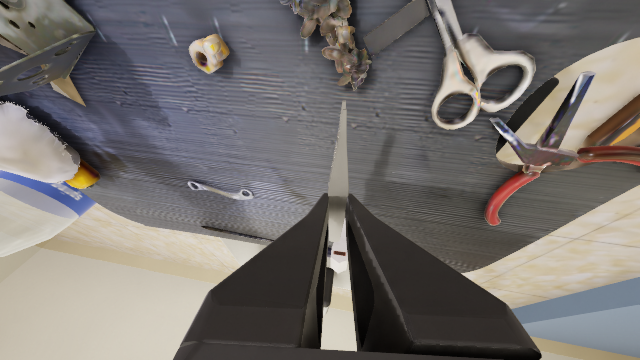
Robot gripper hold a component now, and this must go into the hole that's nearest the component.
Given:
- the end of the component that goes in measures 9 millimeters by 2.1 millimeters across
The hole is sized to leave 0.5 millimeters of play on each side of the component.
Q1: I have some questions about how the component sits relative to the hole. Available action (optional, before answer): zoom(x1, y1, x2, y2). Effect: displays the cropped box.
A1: zoom(280, 180, 380, 280)
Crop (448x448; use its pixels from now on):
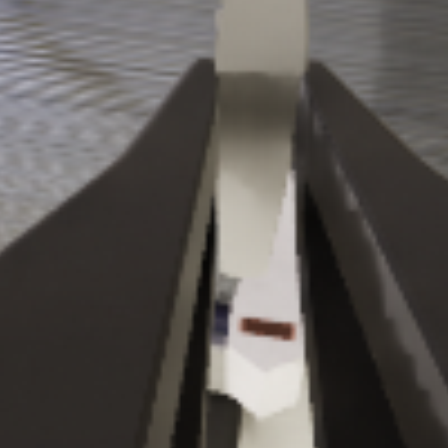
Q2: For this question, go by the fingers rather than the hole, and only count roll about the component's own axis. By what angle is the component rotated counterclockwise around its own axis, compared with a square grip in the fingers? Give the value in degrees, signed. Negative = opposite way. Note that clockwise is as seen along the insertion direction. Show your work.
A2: Across its leading end, its midline runs from (222, 271) to (266, 272)
Square in the fingers, that would run from (222, 271) to (266, 272)
So it's rolled about 0°
=> 0
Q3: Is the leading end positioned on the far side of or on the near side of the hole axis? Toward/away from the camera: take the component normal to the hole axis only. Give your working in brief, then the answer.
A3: Leading end at (244, 272), hole at (267, 328)
Gap along the axis ≈ 29.9 mm
Pushed straight in, it lands at (241, 340)
Its miss has a component of 14.5 px to the near side
Scale that way ≈ 4.91 px/mm
Offset = 14.5 / 4.91 = 3.0 mm
=> Near side
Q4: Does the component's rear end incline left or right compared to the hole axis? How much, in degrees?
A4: Right, 1°
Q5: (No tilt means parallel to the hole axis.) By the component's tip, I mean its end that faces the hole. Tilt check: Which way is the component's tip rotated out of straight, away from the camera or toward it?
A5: The tip is rotated 5° away from the camera.
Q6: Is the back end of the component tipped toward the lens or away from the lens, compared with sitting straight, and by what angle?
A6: Toward the lens, 5°
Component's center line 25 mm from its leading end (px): (248, 211)
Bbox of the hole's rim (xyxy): [242, 317, 293, 340]
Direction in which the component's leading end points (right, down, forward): [0.03, 0.62, 0.78]
